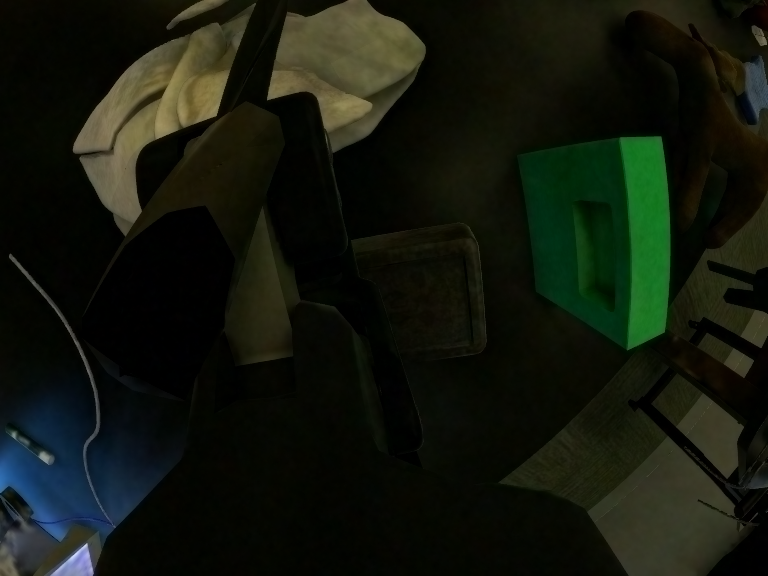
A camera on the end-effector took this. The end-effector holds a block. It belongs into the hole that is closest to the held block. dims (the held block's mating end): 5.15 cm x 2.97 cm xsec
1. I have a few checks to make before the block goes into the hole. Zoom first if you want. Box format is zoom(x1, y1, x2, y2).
zoom(340, 90, 750, 500)
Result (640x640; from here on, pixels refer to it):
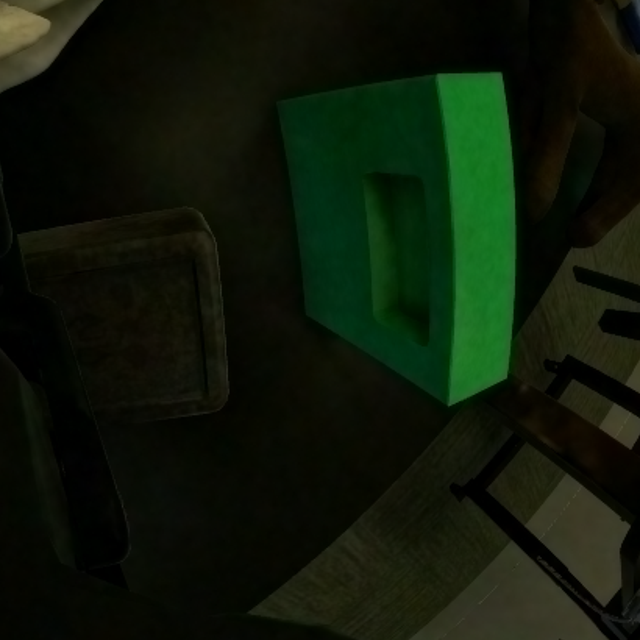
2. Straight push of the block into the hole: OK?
Not yet. Swing the block's back end 6° down in the image and 10° toward the camera, pivoting on its leading end. Roll it 5° counterclockwise, as seen from its back end. Move the block 5.8 mm away from the camera. Then slide it straight in.
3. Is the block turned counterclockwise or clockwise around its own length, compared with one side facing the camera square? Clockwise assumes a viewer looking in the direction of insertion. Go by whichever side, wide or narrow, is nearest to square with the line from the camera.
Clockwise
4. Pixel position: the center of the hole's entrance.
(397, 256)
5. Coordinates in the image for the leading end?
(219, 304)
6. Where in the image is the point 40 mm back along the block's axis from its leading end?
(75, 325)
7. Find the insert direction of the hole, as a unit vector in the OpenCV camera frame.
[0.97, -0.24, 0.00]
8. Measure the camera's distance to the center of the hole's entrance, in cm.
17.8 cm
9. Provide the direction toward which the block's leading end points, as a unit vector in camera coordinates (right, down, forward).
[0.97, -0.14, -0.18]
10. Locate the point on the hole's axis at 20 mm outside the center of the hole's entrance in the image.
(349, 269)
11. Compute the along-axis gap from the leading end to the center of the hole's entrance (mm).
66.4 mm
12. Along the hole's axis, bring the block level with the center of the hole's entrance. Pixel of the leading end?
(407, 254)
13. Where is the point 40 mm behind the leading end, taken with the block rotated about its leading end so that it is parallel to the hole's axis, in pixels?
(76, 340)
